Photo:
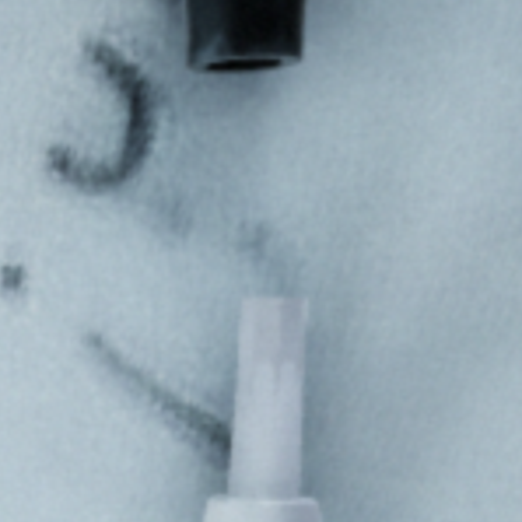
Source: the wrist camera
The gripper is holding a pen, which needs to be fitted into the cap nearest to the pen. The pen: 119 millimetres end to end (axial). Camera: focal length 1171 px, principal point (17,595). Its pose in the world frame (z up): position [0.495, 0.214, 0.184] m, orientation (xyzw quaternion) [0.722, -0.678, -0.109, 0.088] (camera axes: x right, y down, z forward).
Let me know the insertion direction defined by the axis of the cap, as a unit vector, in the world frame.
[1.00, 0.09, 0.00]

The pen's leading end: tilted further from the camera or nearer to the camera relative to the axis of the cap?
Further

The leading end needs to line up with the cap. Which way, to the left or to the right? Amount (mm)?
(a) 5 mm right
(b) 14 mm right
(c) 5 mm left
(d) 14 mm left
c

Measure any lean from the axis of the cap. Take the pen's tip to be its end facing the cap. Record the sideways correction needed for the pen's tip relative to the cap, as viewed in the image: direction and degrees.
Left, 2°

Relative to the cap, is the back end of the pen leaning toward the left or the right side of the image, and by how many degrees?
Toward the left side, 2 degrees

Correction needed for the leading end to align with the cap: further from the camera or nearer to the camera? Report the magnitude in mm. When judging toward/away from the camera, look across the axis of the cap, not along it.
Hard to tell from this view: probably between 5 mm nearer and 8 mm further. I'd look again from closer, or from another side.

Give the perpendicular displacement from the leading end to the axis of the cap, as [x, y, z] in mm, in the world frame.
[-0.4, 4.2, -2.9]

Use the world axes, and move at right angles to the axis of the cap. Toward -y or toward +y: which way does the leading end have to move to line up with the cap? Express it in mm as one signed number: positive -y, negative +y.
-4
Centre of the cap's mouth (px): (243,64)
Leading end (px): (274,299)
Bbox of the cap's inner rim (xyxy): [204, 58, 283, 70]
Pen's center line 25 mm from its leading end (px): (264,481)
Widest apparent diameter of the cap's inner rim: 78 px
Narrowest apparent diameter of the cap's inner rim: 12 px
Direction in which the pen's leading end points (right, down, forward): [0.02, -0.98, -0.18]
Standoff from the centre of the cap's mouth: 30 mm
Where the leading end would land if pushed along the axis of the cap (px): (280,59)
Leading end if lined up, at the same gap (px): (240,299)
